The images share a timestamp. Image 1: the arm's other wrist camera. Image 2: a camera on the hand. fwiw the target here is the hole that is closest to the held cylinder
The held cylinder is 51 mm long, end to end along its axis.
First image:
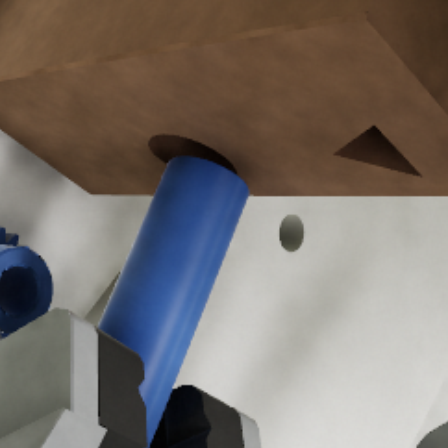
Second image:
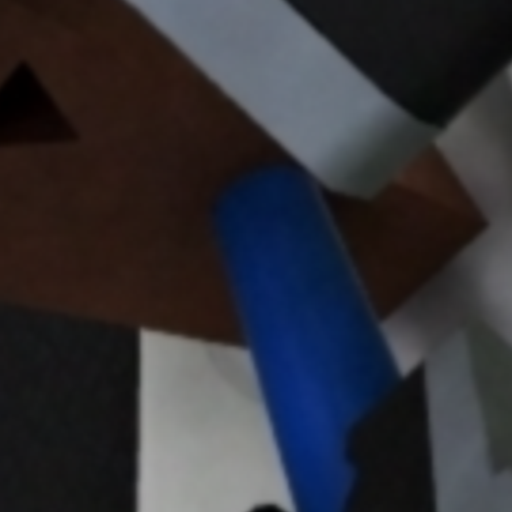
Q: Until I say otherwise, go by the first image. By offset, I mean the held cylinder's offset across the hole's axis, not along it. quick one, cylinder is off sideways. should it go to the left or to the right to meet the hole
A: to the left
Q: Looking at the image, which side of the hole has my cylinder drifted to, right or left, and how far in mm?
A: Right, 4 mm
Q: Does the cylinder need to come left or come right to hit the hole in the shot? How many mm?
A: Left, 4 mm
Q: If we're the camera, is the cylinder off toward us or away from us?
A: toward us
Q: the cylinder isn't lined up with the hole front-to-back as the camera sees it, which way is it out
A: forward, toward the camera
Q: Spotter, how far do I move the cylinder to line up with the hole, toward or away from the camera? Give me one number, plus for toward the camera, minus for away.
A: -1 mm
